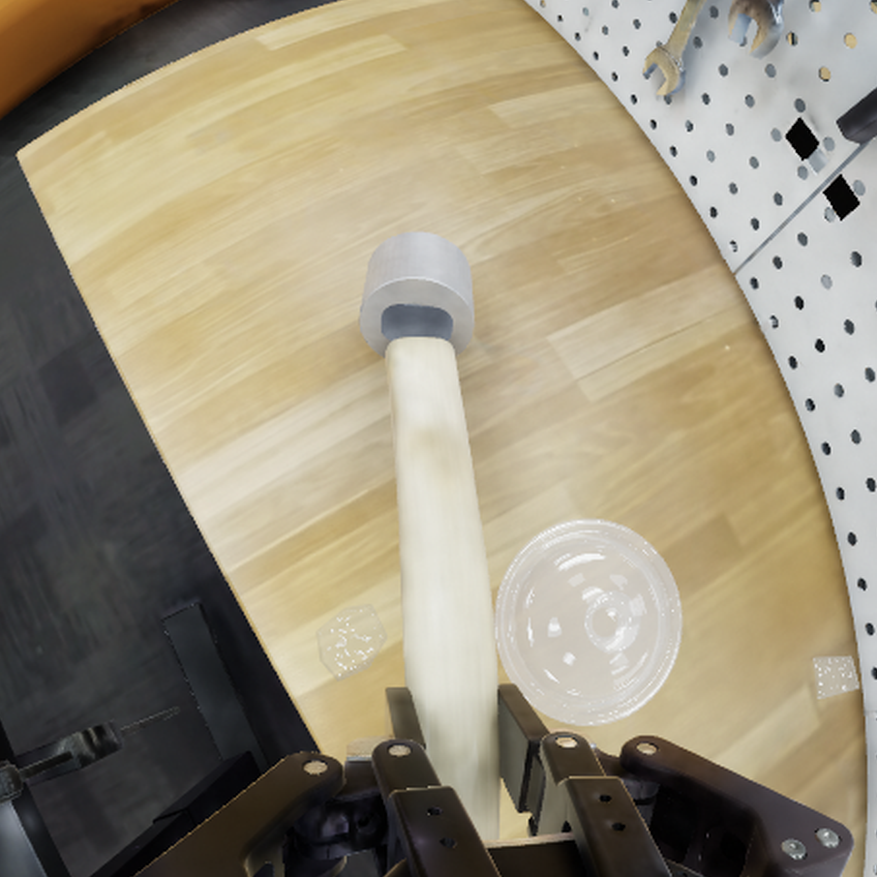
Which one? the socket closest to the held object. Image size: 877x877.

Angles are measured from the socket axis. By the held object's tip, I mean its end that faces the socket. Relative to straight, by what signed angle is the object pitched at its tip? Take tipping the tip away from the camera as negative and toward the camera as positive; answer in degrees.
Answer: +5.4°
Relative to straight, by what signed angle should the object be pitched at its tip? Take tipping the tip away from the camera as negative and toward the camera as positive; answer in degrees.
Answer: -5.4°
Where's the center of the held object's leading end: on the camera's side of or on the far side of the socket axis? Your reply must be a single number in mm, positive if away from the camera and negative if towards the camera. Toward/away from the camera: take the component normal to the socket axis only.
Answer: 12
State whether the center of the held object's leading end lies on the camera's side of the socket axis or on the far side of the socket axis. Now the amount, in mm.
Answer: 12 mm to the far side
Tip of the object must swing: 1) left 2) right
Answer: 2
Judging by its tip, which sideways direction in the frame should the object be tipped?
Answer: Right
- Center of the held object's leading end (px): (419, 352)
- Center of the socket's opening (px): (416, 325)
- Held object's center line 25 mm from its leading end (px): (425, 397)
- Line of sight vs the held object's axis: 44.5°
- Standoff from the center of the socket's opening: 2 mm
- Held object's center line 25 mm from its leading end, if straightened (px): (417, 393)
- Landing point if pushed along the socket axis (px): (419, 348)
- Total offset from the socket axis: 12 mm
